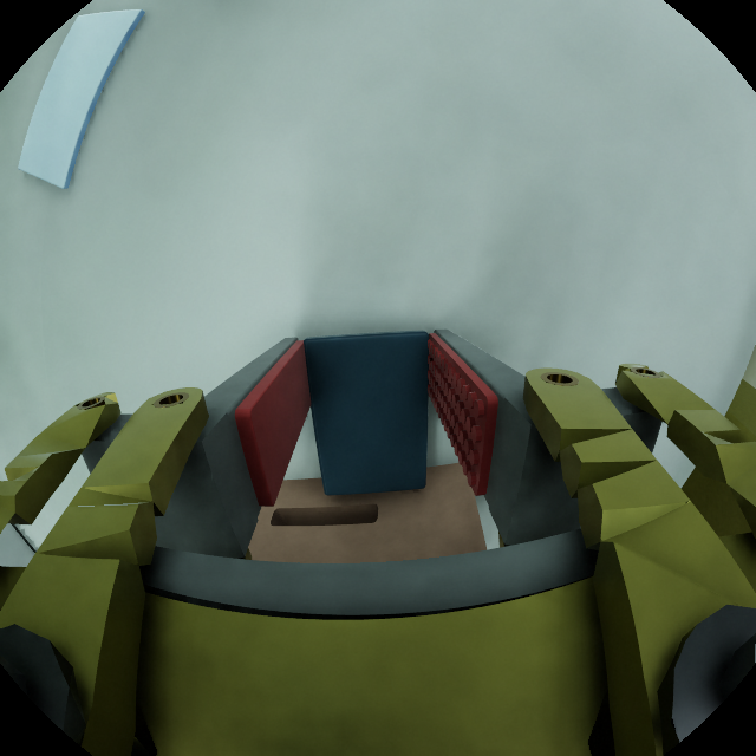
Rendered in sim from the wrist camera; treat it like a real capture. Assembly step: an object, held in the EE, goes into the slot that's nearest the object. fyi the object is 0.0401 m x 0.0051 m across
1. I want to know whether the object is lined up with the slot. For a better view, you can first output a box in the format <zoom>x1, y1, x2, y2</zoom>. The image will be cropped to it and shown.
<zoom>170, 230, 580, 640</zoom>
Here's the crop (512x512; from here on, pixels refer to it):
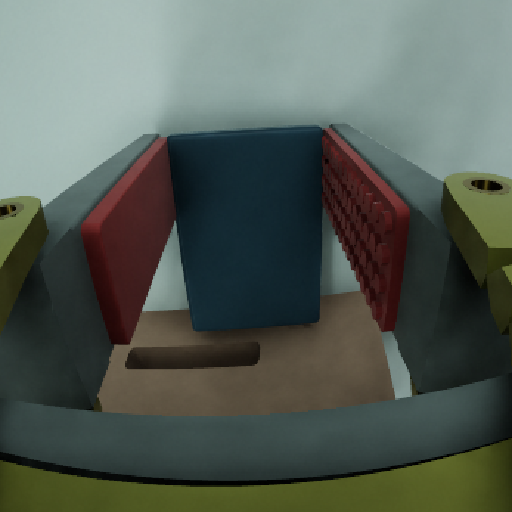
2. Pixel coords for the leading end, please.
(256, 324)
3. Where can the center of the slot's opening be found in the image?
(190, 356)
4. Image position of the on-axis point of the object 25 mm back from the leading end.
(251, 257)
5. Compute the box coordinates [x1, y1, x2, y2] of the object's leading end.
[192, 314, 320, 333]
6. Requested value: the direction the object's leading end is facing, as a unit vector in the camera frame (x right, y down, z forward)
[0.05, 0.94, 0.34]
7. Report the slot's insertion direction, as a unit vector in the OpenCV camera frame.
[0.18, 0.88, 0.45]
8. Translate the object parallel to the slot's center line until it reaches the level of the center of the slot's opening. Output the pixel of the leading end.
(258, 331)
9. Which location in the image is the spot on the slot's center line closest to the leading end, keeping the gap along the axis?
(187, 350)
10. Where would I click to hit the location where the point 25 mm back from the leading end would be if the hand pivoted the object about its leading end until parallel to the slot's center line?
(239, 264)
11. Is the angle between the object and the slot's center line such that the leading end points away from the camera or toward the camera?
toward
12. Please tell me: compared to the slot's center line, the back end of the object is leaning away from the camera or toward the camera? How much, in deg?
away, 4.3 deg
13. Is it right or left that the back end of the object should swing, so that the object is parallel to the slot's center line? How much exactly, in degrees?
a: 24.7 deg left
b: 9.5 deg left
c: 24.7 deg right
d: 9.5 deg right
b
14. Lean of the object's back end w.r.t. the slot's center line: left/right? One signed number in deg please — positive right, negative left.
9.5
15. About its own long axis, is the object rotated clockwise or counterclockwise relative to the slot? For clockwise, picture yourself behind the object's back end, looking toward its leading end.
counterclockwise
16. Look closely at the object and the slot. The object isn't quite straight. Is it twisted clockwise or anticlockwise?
anticlockwise
